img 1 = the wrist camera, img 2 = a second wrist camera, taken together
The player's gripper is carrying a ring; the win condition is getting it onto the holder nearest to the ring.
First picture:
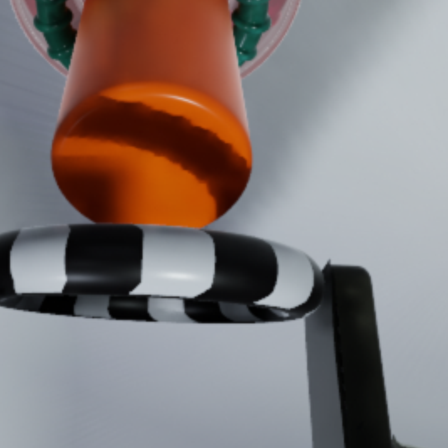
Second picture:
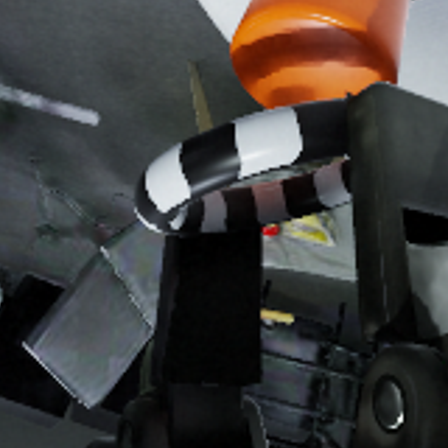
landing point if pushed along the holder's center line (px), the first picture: (150, 172)
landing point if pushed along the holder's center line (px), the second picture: (308, 77)

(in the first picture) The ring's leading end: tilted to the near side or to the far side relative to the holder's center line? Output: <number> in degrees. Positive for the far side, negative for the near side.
-33

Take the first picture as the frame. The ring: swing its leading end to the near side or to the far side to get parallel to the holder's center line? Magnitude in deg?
far side, 33°
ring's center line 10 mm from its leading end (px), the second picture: (295, 195)
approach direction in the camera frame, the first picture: [0.03, -0.59, 0.81]
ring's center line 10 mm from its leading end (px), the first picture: (145, 310)
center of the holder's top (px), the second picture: (309, 77)
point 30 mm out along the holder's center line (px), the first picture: (146, 295)
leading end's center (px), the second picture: (285, 148)
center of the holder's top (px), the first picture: (150, 173)
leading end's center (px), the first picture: (148, 250)
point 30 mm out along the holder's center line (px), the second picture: (273, 188)
